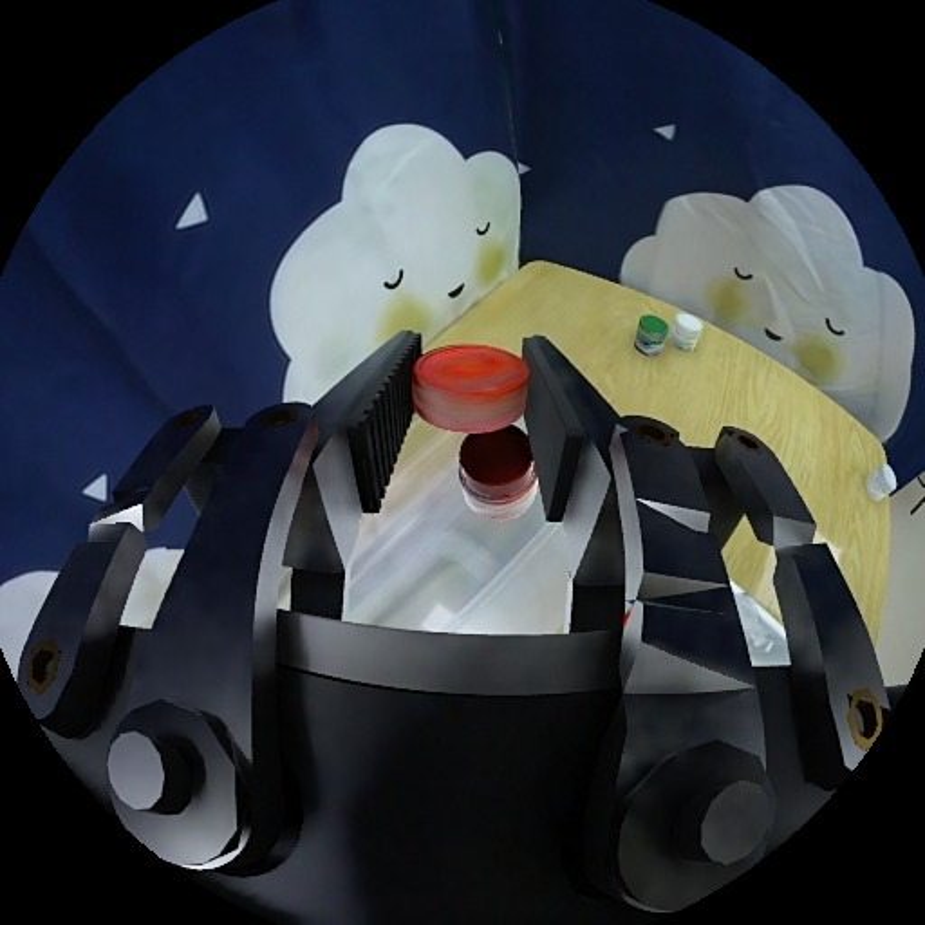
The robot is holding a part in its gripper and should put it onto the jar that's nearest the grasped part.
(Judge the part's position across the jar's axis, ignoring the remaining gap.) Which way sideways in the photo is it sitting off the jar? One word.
left
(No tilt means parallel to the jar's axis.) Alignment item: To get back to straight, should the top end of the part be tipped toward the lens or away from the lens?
The top end should be tipped 17° toward the lens.
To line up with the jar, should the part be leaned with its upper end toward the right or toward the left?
Its upper end should be leaned toward the left.
